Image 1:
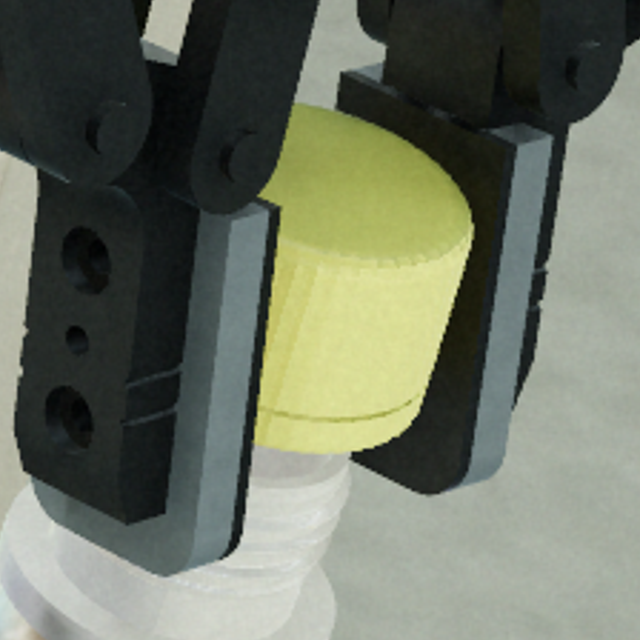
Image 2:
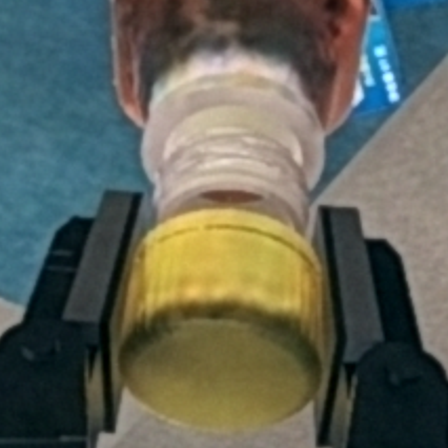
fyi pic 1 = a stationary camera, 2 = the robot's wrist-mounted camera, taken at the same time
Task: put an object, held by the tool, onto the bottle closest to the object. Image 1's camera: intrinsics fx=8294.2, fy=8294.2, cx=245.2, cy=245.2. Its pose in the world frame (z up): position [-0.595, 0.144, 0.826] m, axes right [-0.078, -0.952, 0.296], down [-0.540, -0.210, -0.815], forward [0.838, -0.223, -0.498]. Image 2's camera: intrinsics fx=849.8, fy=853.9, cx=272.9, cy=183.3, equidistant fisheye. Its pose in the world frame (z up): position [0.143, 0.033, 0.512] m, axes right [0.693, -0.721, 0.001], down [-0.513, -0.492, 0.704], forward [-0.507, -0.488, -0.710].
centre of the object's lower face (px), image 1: (262, 365)
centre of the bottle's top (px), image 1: (229, 411)
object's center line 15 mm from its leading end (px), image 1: (303, 234)
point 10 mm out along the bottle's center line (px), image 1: (260, 326)
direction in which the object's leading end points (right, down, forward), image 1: [-0.26, 0.83, 0.49]
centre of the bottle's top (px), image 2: (229, 235)
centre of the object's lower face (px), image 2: (226, 274)
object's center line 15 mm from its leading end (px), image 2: (221, 348)
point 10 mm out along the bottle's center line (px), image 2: (227, 282)
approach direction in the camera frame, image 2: [0.00, -0.70, 0.71]
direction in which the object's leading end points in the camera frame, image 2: [0.01, -0.67, 0.74]
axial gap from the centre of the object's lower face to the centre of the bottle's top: 6.8 mm
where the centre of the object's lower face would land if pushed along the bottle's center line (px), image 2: (227, 243)
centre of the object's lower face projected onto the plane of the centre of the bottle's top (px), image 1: (241, 423)
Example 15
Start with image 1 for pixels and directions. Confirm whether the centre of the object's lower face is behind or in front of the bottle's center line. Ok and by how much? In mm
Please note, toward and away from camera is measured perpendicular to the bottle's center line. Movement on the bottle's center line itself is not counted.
in front, 1.3 mm
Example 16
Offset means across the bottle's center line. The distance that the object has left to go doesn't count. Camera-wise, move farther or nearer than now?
Farther
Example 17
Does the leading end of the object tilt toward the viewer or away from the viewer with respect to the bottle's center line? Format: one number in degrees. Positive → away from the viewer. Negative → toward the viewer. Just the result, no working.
-1
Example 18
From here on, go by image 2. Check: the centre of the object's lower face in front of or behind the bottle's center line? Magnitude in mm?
behind, 2.0 mm
